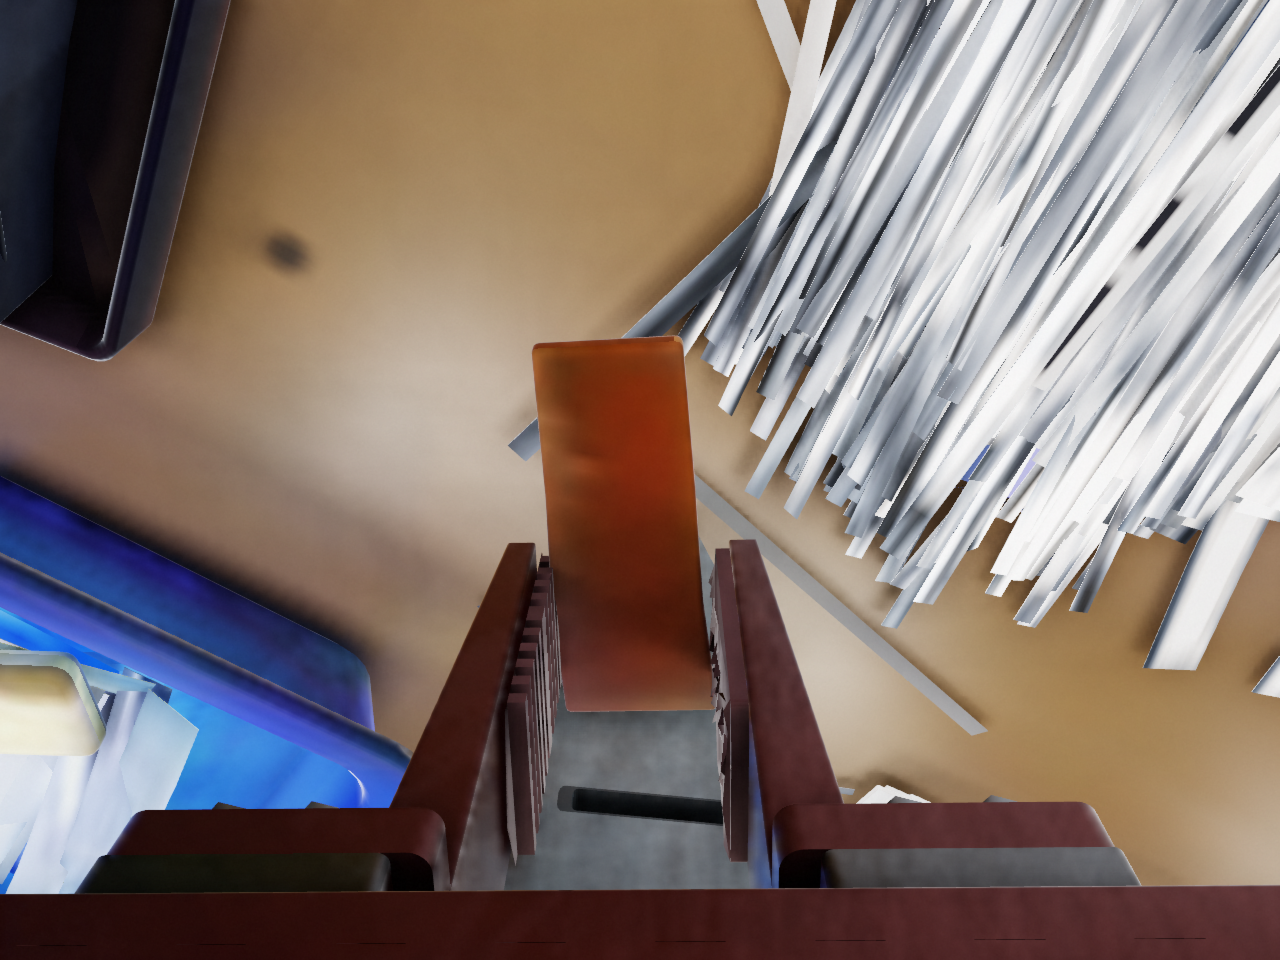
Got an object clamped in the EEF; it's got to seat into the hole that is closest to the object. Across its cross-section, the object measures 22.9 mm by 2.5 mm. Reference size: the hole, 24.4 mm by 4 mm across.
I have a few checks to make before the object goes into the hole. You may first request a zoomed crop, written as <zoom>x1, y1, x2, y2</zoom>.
<zoom>330, 200, 1020, 890</zoom>
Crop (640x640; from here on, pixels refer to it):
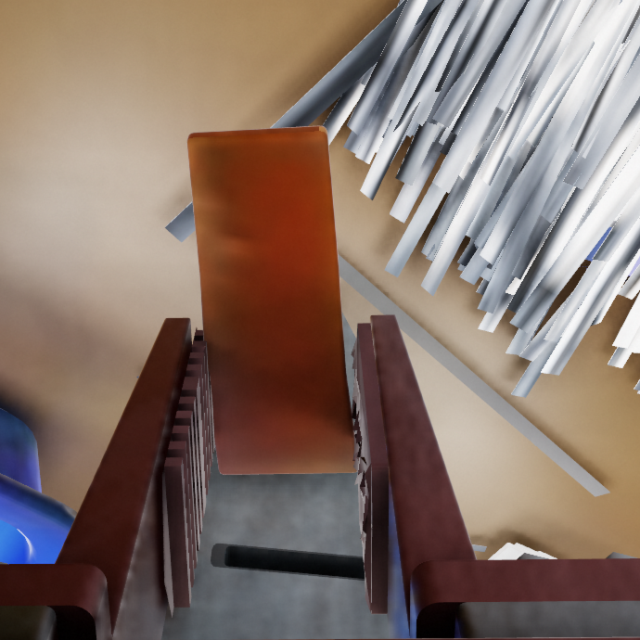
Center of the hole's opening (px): [298, 562]
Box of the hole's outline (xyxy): [223, 545, 372, 579]
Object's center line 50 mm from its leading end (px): [265, 224]
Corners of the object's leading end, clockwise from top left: [220, 465], [358, 463], [359, 474], [218, 477]
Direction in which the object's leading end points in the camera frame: [0.07, 0.79, 0.62]
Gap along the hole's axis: 12 mm
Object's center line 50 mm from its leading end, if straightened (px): [312, 227]
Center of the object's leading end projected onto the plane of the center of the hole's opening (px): [284, 516]

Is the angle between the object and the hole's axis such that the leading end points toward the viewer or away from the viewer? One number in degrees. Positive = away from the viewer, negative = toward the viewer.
0

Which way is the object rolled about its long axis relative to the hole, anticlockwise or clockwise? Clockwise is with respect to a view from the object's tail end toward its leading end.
Anticlockwise

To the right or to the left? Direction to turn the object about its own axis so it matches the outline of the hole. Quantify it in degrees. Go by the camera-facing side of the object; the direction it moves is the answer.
Left, 2 degrees

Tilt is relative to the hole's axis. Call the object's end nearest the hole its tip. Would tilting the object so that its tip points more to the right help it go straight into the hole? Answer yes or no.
no

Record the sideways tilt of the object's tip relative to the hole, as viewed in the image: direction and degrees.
Right, 7°

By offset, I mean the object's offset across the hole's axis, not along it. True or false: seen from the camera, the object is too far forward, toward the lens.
False

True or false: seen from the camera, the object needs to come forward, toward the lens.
True
